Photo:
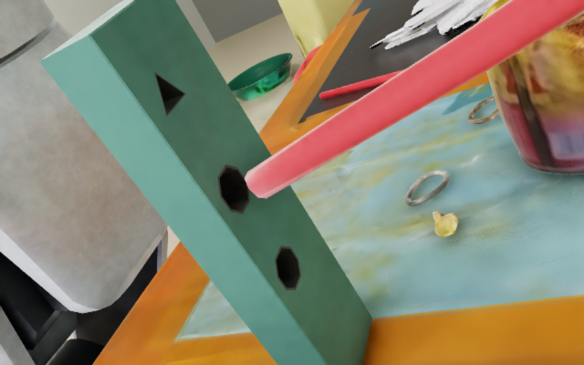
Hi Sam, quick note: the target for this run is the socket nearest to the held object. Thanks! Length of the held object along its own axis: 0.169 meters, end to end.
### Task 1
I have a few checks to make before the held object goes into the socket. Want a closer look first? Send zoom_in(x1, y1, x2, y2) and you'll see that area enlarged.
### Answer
zoom_in(190, 80, 380, 270)
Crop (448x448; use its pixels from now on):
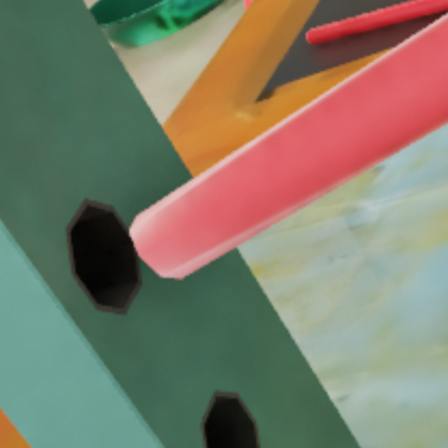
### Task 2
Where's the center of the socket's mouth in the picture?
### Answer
(105, 257)
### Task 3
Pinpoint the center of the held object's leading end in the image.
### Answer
(156, 249)
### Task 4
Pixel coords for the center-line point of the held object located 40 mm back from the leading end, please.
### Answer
(395, 90)
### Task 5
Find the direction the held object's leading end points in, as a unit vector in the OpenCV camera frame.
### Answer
[-0.68, 0.43, 0.59]
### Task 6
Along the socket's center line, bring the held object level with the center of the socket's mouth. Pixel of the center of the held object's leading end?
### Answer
(100, 264)
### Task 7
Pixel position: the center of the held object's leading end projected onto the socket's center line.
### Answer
(160, 242)
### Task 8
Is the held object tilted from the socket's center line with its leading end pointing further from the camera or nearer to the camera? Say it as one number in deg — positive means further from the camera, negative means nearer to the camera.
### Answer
7
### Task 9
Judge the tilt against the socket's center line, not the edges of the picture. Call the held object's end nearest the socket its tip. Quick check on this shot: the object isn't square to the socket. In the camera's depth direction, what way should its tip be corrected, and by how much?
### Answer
Toward the camera, 7°
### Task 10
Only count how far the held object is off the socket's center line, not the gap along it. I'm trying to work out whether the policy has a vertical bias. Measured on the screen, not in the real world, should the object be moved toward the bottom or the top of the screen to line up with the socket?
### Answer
Top
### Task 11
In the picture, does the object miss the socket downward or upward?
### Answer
It misses downward in the picture.
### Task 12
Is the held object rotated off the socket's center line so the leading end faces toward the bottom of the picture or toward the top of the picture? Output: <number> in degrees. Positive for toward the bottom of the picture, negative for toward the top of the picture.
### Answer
14
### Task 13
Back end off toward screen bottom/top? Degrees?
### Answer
Toward screen top, 14°
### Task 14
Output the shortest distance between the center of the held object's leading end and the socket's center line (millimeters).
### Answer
1.5 mm
